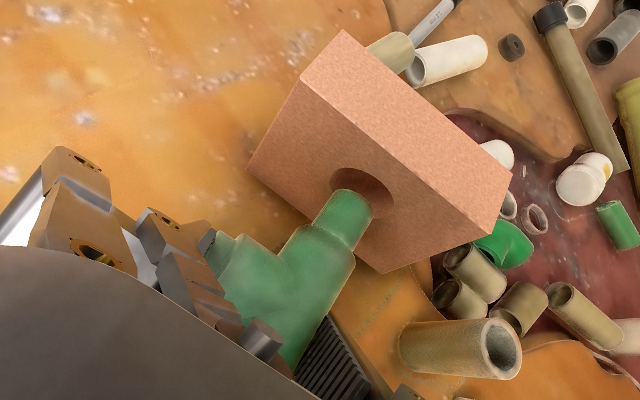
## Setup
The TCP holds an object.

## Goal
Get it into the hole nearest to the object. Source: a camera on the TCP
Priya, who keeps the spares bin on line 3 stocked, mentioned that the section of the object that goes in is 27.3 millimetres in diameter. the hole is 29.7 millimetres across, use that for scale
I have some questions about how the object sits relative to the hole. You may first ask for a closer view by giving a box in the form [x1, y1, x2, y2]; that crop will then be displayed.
[210, 120, 490, 400]
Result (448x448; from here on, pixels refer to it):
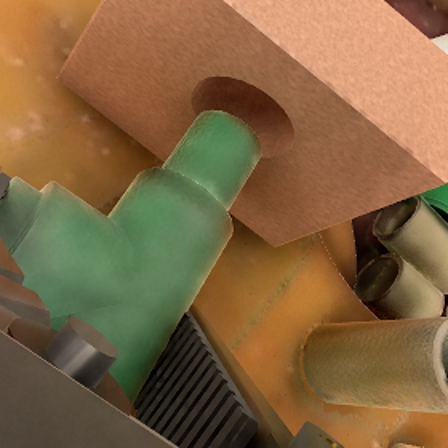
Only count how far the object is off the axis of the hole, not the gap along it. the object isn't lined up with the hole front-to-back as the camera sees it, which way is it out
back, away from the camera
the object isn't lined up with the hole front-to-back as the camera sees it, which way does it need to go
forward, toward the camera
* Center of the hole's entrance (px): (241, 118)
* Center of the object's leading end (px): (229, 136)
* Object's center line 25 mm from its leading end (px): (183, 208)
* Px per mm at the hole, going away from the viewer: 2.2
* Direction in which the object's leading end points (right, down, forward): [0.49, -0.70, 0.51]
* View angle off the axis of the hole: 55°
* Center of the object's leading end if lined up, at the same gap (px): (236, 127)
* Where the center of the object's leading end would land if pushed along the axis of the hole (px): (234, 127)
